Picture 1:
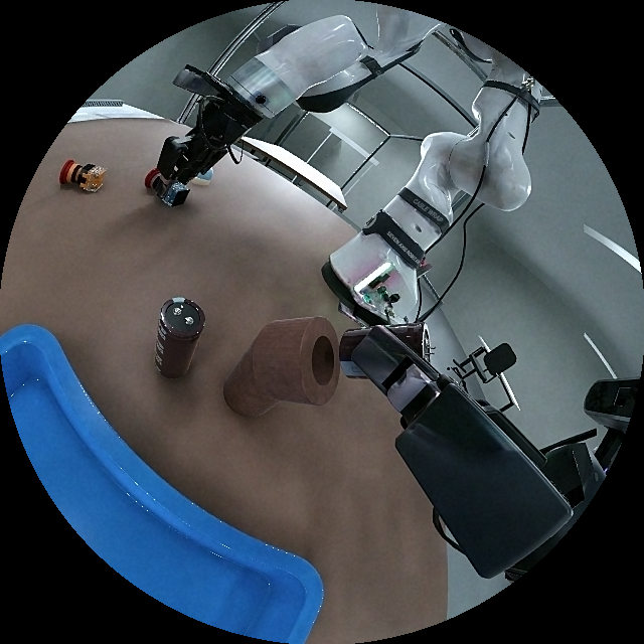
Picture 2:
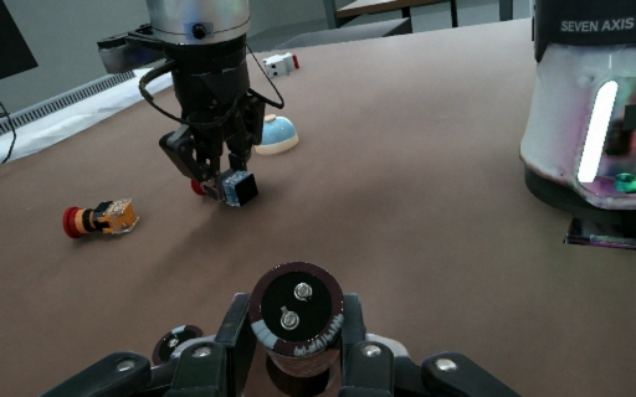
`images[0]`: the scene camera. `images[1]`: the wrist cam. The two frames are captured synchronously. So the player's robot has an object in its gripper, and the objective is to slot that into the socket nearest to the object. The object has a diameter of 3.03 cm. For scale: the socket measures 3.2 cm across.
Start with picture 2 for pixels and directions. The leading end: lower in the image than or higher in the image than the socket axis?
Higher

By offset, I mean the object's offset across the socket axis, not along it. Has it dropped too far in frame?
No

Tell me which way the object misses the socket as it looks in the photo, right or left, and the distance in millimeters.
Left, 1.1 millimeters

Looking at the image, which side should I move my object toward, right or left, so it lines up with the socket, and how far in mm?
Right, 1.1 mm

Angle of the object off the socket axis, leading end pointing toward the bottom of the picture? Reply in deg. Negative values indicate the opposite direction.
-1

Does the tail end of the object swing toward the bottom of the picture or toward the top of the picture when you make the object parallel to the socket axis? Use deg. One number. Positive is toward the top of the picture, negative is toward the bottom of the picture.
+1

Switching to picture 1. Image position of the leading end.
[351, 353]

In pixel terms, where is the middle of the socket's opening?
[324, 360]

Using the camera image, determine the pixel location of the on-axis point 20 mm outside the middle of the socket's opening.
[354, 360]

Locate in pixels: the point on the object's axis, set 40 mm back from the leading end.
[417, 351]

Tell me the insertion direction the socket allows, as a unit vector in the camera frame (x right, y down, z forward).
[-0.89, 0.08, 0.44]

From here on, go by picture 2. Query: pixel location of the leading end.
[304, 337]

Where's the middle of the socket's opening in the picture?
[302, 357]

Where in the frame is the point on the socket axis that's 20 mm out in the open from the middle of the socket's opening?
[307, 347]

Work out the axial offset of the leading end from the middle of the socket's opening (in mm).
18.3 mm

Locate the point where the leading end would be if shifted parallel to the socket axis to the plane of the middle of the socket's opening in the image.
[300, 347]

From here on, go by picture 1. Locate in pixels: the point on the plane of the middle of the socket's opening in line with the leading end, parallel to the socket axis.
[323, 354]
